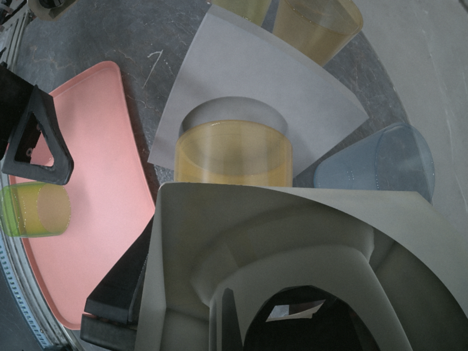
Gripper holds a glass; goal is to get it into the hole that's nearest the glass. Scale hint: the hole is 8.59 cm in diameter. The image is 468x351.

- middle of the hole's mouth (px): (234,143)
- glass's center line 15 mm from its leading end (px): (233,172)
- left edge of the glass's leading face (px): (177,152)
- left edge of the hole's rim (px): (179,142)
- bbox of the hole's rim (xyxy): [178, 96, 290, 175]
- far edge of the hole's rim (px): (233,175)
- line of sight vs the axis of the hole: 46 degrees
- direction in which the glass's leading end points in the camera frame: [0.03, -0.93, 0.38]
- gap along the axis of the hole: 11.2 mm
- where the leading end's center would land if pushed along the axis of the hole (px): (234,142)
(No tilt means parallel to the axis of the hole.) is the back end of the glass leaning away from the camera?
yes
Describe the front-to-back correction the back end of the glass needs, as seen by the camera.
Leaning toward the camera
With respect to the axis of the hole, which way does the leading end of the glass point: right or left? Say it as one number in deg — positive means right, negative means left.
0
